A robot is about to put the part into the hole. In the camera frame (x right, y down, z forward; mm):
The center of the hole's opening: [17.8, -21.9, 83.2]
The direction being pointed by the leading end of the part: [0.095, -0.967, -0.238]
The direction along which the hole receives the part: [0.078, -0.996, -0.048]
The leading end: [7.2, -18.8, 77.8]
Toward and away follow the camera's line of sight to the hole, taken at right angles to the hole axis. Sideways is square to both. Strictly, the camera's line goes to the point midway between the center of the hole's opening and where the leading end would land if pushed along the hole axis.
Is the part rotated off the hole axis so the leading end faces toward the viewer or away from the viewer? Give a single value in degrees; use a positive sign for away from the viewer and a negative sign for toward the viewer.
-11

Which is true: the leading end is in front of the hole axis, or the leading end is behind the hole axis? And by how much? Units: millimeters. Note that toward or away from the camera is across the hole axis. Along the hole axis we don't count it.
In front, 7.0 mm

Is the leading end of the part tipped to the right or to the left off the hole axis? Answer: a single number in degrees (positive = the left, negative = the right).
-3

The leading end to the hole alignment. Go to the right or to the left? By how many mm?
Right, 9.5 mm
